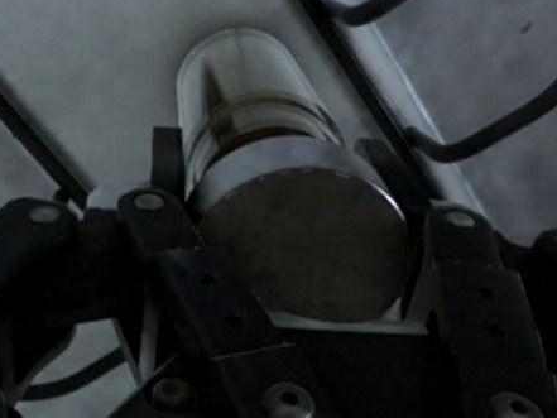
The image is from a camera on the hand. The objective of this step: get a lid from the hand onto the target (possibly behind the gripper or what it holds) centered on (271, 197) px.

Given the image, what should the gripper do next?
Swing the lid's rear end 3° to the near side, pivoting on its leading end. Move the lid 2 mm to the far side. Then push it straight on.
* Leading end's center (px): [284, 233]
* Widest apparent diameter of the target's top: 166 px
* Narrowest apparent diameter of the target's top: 144 px
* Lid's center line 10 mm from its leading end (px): [292, 259]
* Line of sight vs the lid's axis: 33°
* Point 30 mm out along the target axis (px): [292, 262]
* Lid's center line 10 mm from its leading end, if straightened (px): [292, 257]
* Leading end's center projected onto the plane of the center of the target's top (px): [270, 190]
